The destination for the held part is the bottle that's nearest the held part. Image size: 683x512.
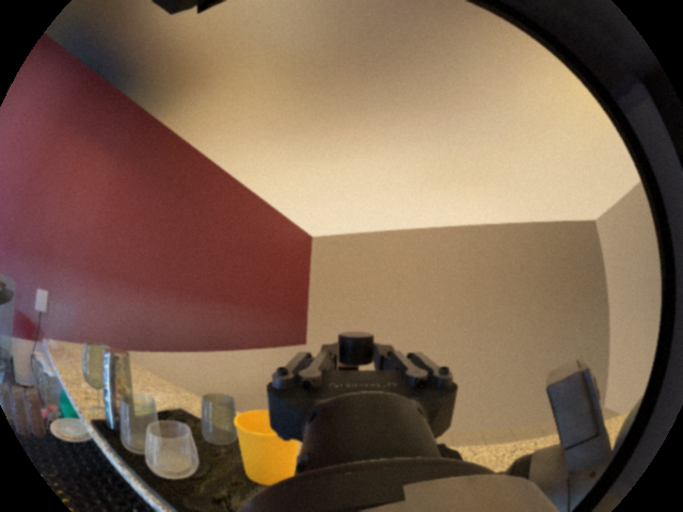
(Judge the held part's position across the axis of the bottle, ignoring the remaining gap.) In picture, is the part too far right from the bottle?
Yes
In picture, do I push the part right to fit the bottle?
No
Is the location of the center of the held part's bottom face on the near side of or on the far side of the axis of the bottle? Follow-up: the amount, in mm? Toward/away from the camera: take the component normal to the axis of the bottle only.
Hard to tell from this view: somewhere between 25 mm to the near side and 1 mm to the far side. A closer look or another angle would help.
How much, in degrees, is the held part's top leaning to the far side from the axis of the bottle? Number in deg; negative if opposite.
-8
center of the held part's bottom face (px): x=355, y=360
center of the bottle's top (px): x=343, y=364
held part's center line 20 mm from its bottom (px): x=356, y=338
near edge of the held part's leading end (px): x=355, y=365
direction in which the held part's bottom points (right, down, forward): [-0.02, 0.99, -0.13]
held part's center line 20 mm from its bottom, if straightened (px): x=356, y=338
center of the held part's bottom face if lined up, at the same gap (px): x=343, y=358
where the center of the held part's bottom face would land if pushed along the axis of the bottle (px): x=355, y=367
